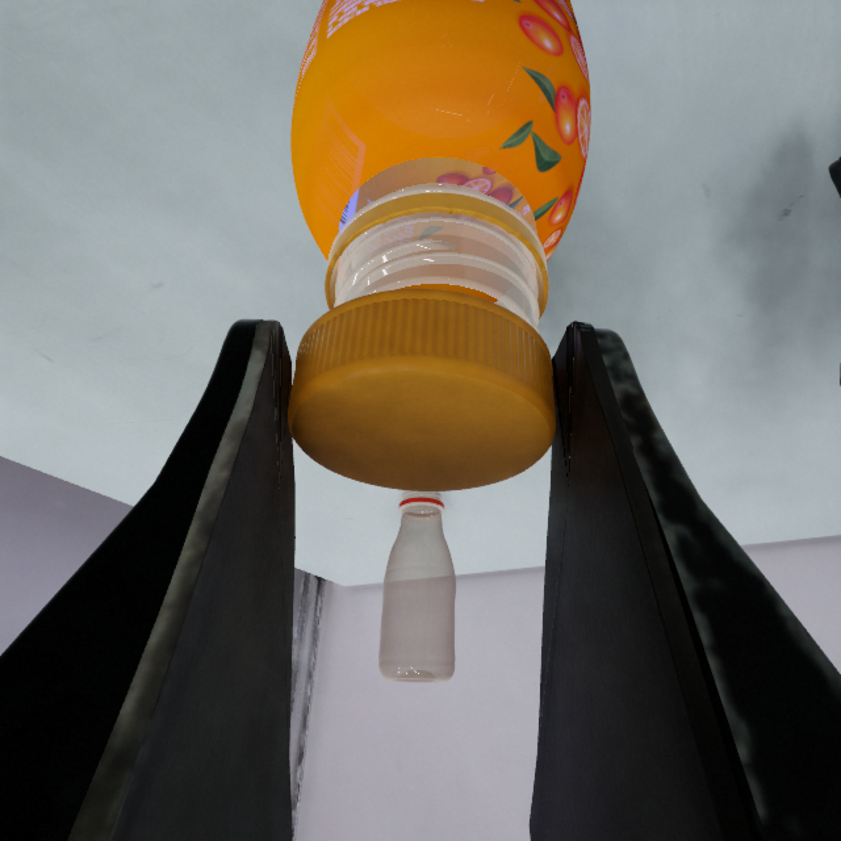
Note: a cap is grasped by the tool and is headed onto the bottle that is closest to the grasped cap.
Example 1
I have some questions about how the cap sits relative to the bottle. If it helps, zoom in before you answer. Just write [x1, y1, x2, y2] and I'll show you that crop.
[170, 70, 640, 540]
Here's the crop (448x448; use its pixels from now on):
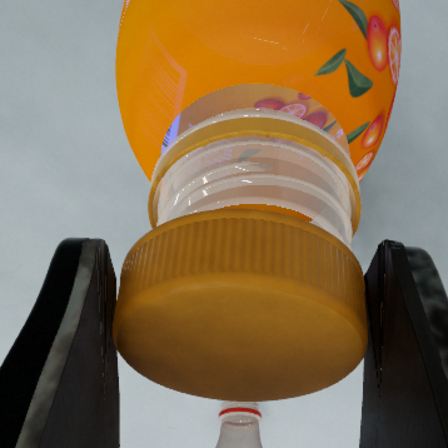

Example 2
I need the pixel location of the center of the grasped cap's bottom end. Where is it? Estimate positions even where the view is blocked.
(242, 293)

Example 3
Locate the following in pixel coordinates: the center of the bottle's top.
(253, 268)

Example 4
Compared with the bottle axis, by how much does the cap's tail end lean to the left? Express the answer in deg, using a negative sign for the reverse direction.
1

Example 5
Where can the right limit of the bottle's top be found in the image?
(347, 269)

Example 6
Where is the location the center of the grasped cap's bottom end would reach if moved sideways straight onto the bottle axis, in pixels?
(252, 301)

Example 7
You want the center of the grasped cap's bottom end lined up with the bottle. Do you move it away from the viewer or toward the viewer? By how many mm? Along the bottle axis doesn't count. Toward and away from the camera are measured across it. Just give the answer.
Away, 2 mm

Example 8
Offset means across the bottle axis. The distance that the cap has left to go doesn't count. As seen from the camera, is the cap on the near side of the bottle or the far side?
near

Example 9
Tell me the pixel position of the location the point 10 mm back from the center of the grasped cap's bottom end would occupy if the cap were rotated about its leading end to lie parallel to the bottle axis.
(240, 345)

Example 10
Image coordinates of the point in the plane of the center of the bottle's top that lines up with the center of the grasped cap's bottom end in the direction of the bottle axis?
(242, 260)

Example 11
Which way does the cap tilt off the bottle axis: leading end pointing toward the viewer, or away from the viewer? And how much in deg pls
Toward, 1°

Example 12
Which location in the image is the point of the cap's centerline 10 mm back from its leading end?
(239, 346)

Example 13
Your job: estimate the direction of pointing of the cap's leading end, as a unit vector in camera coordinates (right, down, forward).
[0.04, -0.87, 0.50]
